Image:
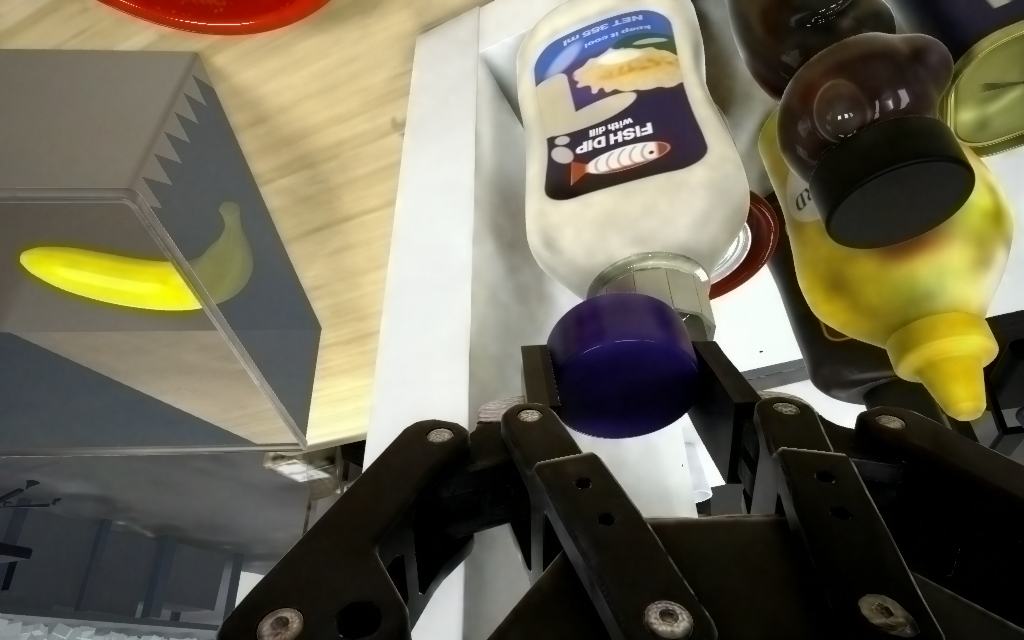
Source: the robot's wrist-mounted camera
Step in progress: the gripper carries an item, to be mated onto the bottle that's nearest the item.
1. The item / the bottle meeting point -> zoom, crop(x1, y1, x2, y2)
crop(440, 140, 800, 500)
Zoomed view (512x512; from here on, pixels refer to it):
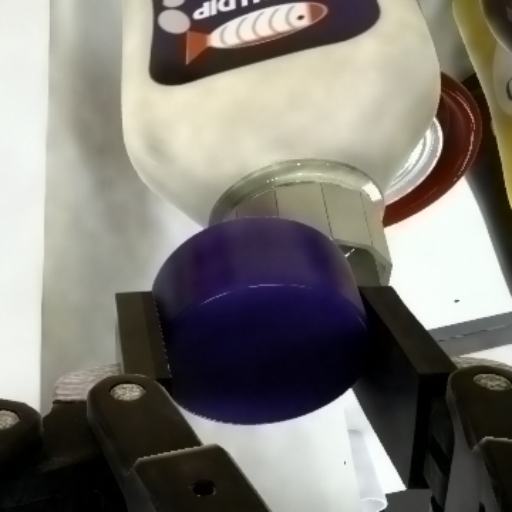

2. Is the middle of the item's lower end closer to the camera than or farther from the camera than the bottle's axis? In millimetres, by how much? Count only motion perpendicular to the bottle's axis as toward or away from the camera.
13.8 mm closer

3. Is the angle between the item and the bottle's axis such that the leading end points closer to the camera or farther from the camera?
Farther

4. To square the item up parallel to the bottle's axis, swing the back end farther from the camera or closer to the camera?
Farther

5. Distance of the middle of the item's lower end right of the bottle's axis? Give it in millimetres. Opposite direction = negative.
-11.7

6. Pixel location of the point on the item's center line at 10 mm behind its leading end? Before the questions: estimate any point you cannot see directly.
(256, 331)

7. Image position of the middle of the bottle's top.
(305, 286)

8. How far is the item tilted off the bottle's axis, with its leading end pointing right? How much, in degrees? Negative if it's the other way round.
-3.5

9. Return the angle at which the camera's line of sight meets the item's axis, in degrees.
46.8

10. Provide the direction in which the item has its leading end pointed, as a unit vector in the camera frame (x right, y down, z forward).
[-0.03, -0.68, 0.73]

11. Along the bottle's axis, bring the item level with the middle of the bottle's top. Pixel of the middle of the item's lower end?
(244, 261)

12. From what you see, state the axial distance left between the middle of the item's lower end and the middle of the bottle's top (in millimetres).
7.7

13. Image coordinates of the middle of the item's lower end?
(248, 294)
